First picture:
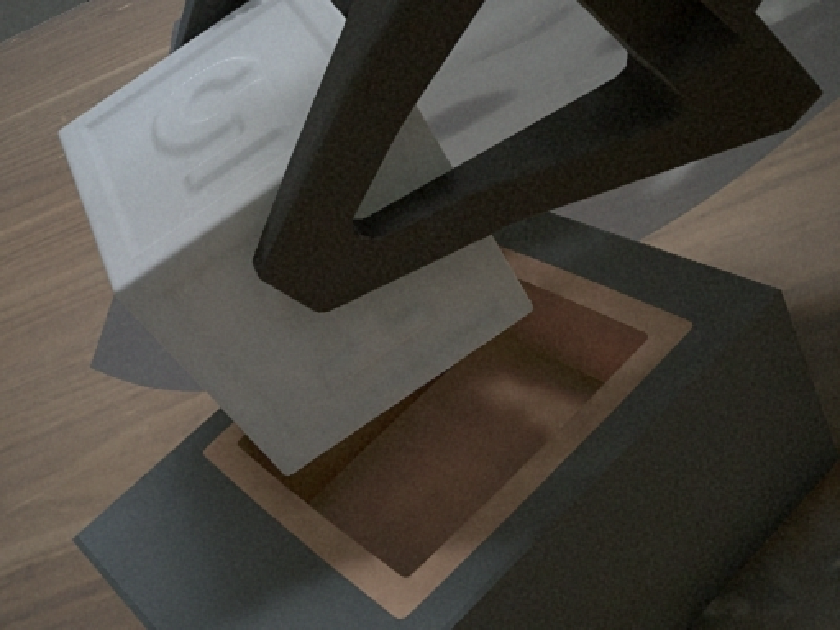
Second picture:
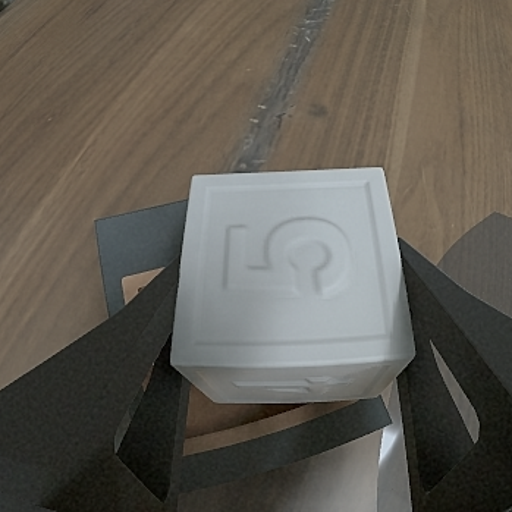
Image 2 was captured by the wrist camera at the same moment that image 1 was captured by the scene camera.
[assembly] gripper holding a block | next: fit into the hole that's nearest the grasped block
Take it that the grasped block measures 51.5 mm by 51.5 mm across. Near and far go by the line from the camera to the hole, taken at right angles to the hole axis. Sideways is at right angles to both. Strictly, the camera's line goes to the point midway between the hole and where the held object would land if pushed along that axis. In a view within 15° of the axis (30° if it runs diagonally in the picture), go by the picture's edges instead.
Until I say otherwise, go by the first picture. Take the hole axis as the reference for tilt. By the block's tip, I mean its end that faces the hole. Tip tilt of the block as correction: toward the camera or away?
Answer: As correction, the tip should be tilted 8° toward the camera.

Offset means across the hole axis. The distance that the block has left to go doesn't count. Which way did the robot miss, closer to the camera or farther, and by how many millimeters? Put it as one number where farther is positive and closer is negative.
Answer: +19.6 mm

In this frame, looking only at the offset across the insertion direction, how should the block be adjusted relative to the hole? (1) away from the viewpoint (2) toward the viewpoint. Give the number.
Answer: 2

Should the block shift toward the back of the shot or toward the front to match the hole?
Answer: Toward the front

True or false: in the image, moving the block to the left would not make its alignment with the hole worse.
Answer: False

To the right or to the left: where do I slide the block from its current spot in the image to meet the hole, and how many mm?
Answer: To the right, 2.8 mm

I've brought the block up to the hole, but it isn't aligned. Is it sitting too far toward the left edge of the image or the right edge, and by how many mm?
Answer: The left edge, 2.8 mm

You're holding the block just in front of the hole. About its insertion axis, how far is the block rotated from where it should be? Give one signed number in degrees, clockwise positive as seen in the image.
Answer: +18°

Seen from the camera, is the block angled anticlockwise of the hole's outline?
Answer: No

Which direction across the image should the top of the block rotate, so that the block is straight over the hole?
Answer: Right

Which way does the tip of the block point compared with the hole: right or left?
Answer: Right

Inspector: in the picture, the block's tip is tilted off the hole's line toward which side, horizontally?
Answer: Right
